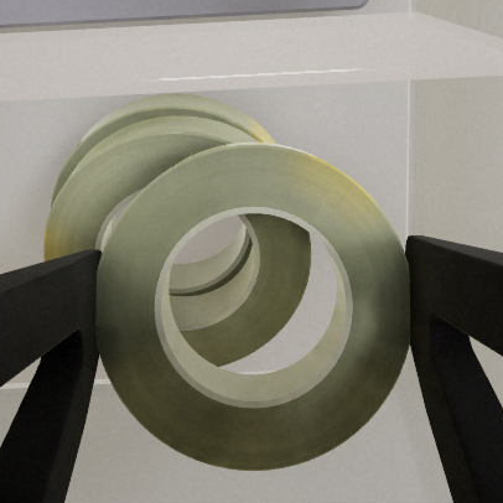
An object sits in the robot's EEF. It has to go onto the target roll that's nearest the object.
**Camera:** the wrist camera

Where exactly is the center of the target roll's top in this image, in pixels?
x=177, y=259
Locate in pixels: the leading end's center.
x=252, y=288
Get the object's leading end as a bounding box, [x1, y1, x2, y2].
[106, 142, 398, 438]
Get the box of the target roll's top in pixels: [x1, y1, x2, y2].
[43, 134, 312, 373]
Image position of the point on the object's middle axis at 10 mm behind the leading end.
x=253, y=306
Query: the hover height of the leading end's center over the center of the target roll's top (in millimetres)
10.3 mm
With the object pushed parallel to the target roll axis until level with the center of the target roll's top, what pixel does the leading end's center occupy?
x=252, y=258
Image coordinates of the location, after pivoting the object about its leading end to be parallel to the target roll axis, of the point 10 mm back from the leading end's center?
x=253, y=323
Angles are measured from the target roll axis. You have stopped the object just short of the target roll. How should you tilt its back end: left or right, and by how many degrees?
Right, 2°
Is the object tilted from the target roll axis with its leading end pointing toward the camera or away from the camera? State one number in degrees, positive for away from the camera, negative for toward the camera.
17
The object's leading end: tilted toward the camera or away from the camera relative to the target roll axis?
Away
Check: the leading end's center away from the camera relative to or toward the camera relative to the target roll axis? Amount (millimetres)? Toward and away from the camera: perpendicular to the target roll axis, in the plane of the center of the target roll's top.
Toward, 1.4 mm
